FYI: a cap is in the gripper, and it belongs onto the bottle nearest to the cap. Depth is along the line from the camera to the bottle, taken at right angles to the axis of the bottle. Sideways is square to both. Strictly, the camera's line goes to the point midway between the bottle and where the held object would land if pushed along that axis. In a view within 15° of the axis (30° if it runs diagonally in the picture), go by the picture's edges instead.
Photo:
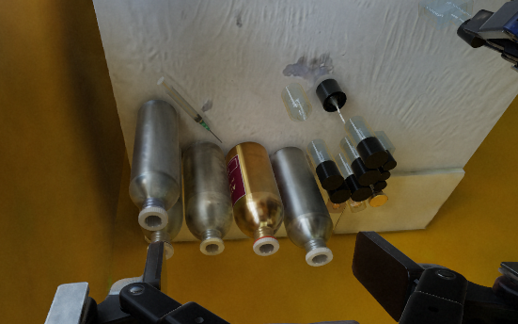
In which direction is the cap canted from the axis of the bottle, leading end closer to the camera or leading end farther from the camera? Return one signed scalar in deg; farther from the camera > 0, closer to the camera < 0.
-2
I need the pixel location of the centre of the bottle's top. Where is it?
(461, 20)
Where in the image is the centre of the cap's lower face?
(467, 27)
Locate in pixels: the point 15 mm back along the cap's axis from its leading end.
(474, 33)
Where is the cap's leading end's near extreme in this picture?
(461, 24)
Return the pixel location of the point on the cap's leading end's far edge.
(472, 31)
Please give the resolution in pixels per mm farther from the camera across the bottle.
0.7
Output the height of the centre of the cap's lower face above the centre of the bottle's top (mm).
19
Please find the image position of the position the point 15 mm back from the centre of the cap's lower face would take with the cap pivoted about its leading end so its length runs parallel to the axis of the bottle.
(475, 33)
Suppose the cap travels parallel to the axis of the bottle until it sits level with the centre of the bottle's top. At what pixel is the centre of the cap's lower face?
(457, 21)
